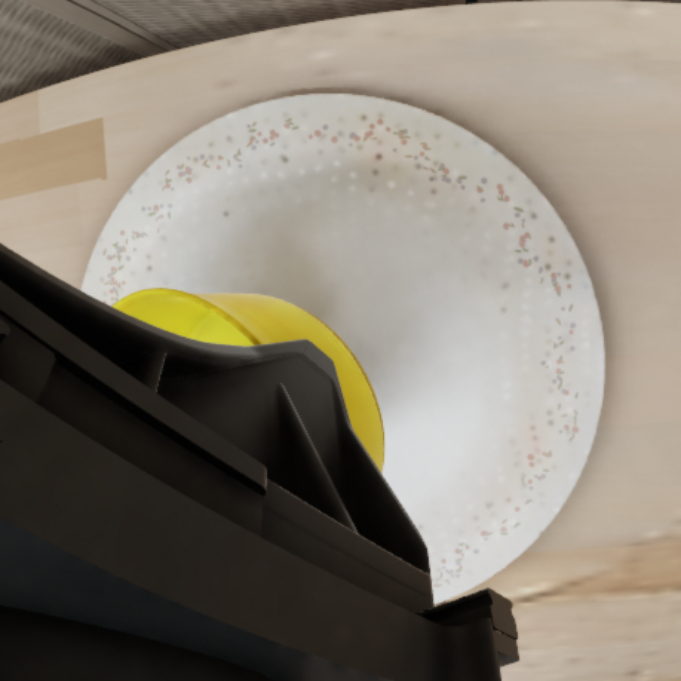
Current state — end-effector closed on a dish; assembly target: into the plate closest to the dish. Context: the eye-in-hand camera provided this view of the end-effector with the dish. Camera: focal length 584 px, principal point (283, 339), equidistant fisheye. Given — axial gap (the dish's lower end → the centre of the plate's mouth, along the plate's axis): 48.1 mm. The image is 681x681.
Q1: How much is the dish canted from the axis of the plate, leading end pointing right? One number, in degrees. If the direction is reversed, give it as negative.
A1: 22
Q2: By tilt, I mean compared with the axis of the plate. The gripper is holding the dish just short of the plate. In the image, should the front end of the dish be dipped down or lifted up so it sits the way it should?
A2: down
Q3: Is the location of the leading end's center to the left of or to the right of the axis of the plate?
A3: left
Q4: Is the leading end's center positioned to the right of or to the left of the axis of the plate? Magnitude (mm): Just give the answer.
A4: 3.9 mm left
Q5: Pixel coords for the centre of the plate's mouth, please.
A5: (314, 390)
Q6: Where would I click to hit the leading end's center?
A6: (274, 421)
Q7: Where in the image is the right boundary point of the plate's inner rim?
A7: (586, 408)
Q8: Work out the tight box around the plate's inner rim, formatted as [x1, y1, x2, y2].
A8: [88, 118, 588, 611]
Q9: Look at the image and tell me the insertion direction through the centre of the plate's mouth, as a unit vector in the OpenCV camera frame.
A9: [0.28, -0.19, 0.94]
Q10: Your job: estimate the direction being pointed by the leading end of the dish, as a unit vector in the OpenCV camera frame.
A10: [0.61, -0.23, 0.76]
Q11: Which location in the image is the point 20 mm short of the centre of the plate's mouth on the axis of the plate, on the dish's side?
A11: (303, 403)
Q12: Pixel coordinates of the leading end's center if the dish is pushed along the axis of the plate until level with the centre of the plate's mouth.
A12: (306, 387)
